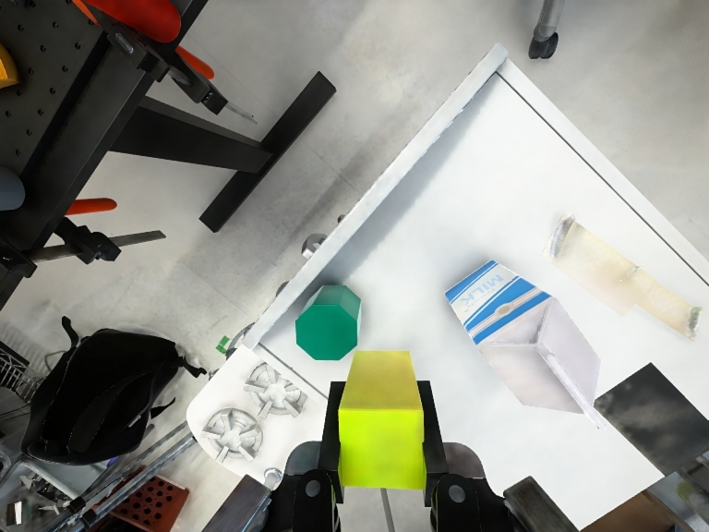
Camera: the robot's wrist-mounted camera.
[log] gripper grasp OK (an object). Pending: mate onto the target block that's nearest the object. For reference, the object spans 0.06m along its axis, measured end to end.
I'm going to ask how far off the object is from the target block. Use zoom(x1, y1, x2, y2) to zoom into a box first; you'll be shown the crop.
zoom(230, 232, 530, 532)
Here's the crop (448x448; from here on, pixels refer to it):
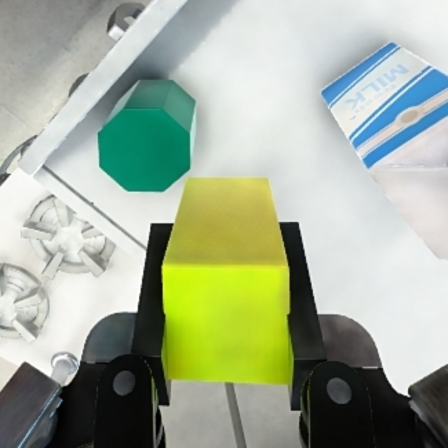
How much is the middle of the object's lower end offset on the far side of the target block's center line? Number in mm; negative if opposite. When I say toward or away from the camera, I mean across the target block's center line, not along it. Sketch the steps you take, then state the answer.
Leading end at (228, 215), target block at (144, 152)
Gap along the axis ≈ 19.2 mm
Pushed straight on, it lands at (227, 187)
Its miss has a component of 20.2 px away from the camera
Scale that way ≈ 2.24 px/mm
Offset = 20.2 / 2.24 = 9.0 mm
So: 9.0
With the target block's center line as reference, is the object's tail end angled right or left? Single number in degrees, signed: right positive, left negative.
-2
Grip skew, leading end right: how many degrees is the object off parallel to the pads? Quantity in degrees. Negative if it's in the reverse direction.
1
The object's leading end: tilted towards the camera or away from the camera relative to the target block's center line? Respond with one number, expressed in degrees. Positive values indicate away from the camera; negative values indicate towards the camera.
9
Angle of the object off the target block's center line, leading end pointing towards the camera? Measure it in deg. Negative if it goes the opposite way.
-9
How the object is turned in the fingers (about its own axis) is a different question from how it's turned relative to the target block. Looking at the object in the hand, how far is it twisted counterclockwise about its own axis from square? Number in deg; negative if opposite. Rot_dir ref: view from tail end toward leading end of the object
-1
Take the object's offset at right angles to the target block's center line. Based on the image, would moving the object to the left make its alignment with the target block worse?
No
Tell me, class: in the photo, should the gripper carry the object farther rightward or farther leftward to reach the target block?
It should carry it farther leftward.
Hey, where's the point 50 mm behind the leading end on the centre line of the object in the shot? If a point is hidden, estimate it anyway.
(227, 298)
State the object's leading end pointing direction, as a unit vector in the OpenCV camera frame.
[0.10, -0.08, 0.99]
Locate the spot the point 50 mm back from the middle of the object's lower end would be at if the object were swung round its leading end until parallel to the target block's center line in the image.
(230, 327)
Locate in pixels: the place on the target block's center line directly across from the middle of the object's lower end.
(135, 176)
